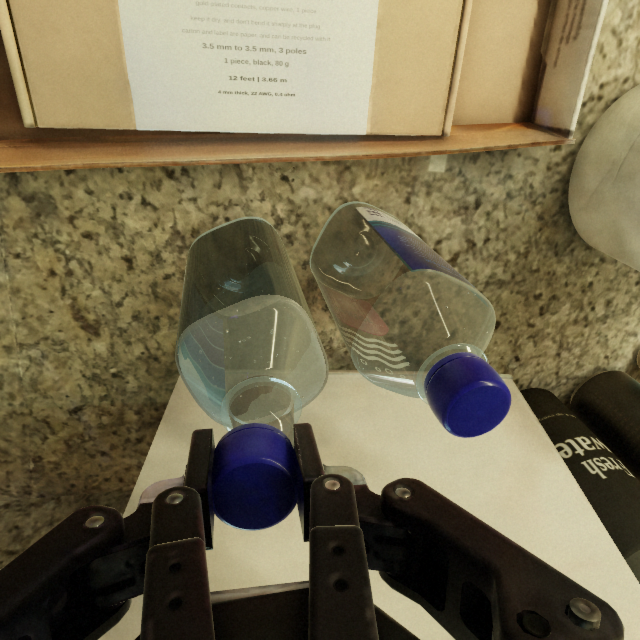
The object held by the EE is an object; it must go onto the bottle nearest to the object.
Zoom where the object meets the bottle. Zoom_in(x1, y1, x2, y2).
zoom_in(190, 400, 350, 560)
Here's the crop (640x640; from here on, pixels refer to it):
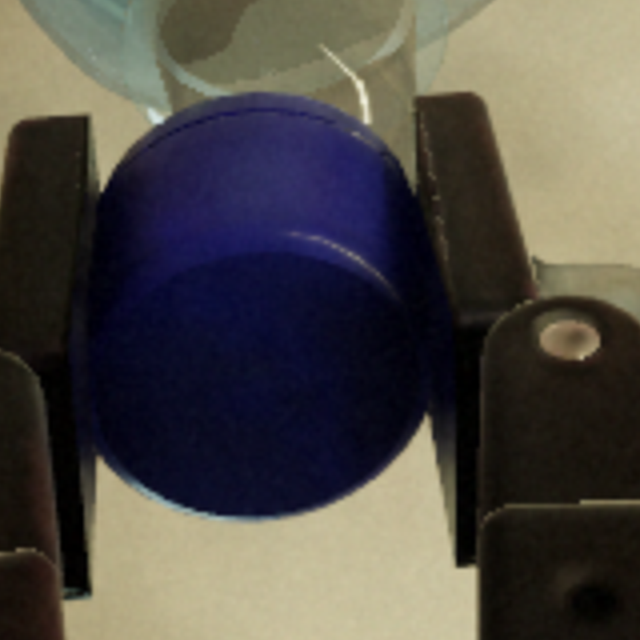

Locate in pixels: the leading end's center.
(256, 224)

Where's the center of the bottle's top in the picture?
(304, 170)

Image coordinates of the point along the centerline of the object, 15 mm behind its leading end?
(258, 333)

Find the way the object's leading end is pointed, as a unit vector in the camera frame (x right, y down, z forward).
[-0.14, -0.33, 0.93]

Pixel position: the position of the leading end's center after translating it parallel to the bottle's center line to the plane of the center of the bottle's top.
(251, 176)

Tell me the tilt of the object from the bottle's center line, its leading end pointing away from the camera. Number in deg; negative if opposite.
10

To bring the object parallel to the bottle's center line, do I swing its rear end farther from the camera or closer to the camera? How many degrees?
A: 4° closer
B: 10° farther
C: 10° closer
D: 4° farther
B

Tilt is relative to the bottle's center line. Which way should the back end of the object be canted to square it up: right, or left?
It should be canted right.

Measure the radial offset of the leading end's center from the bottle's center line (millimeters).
4.9
